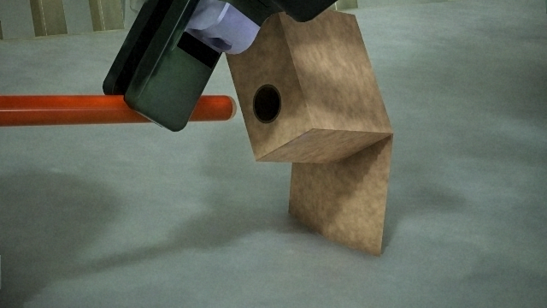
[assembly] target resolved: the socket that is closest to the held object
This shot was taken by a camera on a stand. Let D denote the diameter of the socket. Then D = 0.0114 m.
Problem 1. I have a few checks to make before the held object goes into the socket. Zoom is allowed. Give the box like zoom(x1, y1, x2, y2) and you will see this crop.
zoom(170, 50, 300, 180)
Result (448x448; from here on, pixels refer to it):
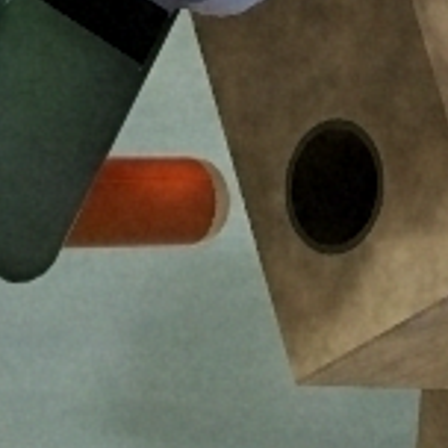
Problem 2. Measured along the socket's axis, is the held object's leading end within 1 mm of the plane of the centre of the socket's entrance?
No
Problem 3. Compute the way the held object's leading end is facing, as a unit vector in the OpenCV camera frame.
[0.70, -0.04, 0.71]
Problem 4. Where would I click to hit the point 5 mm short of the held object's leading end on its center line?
[166, 201]
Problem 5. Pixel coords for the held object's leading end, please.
[206, 201]
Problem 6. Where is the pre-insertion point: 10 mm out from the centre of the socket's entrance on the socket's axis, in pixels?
[261, 180]
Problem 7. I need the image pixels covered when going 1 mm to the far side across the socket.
7.5
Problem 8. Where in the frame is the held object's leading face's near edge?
[236, 203]
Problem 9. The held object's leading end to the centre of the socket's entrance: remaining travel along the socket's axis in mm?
16.7 mm
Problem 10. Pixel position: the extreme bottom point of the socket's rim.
[329, 245]
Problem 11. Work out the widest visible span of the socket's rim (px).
118
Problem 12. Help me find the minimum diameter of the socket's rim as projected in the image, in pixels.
85
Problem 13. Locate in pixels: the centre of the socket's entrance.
[333, 186]
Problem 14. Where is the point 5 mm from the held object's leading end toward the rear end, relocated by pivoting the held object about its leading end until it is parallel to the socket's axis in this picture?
[167, 198]
